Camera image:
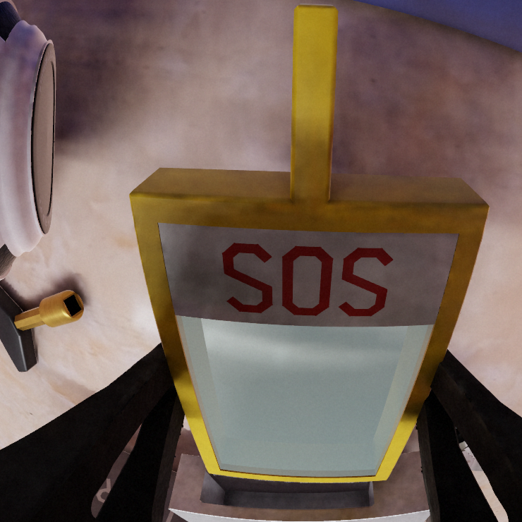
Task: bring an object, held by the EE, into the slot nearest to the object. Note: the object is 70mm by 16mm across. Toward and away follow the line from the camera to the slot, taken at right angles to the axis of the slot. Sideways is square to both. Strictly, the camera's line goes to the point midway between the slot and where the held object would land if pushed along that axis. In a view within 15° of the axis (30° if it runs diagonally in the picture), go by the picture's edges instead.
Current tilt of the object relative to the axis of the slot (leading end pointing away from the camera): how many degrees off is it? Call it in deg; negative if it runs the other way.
-1
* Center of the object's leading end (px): (298, 465)
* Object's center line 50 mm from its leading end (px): (301, 400)
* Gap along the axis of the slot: 12.1 mm
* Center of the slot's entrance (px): (285, 491)
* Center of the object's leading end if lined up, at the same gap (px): (280, 483)

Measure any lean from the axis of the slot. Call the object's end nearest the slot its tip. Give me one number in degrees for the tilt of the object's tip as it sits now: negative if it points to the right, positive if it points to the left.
+8°
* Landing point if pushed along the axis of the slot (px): (301, 474)
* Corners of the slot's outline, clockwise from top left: (205, 468), (371, 469), (374, 505), (199, 502)
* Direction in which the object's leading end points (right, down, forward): [-0.03, 0.94, 0.34]
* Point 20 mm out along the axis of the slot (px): (277, 477)

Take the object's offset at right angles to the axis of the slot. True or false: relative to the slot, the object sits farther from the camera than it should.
True

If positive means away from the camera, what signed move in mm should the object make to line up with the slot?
-4.9 mm
